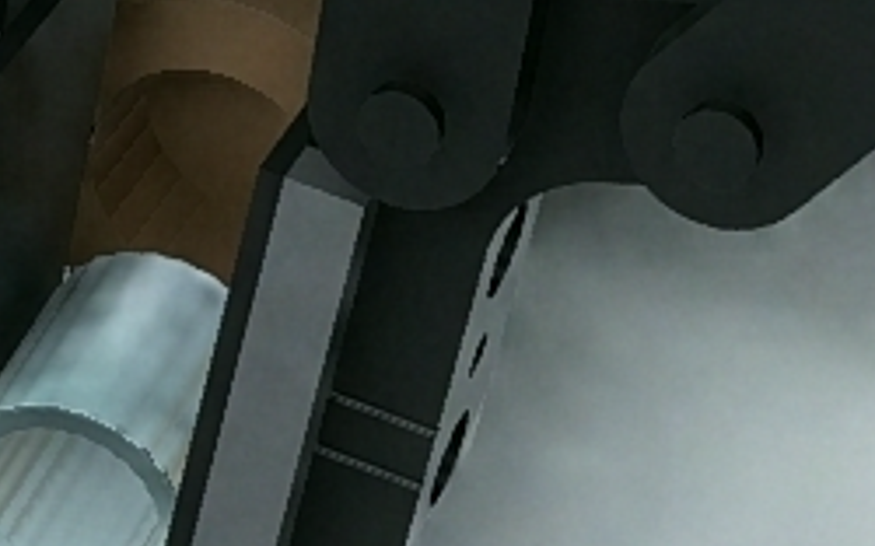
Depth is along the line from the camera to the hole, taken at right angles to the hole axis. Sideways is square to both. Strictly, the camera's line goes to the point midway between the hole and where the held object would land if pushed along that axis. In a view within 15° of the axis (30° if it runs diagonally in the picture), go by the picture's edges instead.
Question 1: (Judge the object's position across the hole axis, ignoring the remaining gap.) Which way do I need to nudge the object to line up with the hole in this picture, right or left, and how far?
Left, 4.1 mm
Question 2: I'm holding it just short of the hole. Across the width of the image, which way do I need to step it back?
To the left.
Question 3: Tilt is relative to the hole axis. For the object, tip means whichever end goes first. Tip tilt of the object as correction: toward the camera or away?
As correction, the tip should be tilted 7° away from the camera.
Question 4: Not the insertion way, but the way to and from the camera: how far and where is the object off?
3.7 mm too far from the camera
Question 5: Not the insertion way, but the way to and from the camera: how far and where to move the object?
3.7 mm closer to the camera
